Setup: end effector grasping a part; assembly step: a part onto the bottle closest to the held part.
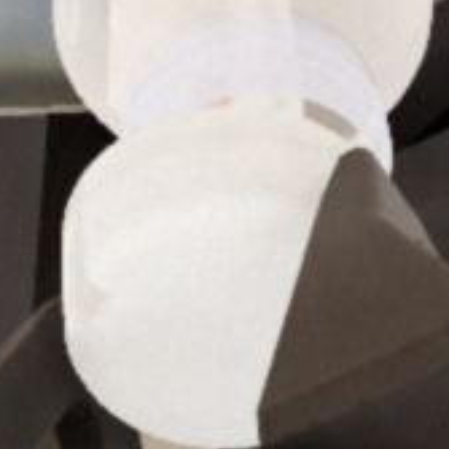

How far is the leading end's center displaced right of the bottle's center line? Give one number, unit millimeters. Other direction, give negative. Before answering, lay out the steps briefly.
Leading end at [228, 231], bottle at [259, 192]
Gap along the axis ≈ 7.3 mm
Pushed straight on, it lands at [226, 194]
Its miss has a component of 33.0 px left
Scale that way ≈ 7.58 px/mm
Offset = 33.0 / 7.58 = 4.4 mm
So: -4.4
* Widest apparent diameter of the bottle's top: 264 px
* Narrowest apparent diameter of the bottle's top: 200 px
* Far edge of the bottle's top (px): [265, 288]
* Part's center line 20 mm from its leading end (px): [234, 342]
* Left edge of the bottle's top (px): [126, 203]
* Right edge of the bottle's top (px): [391, 182]
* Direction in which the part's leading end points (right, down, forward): [-0.06, -0.62, 0.78]
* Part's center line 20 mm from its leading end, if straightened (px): [235, 343]
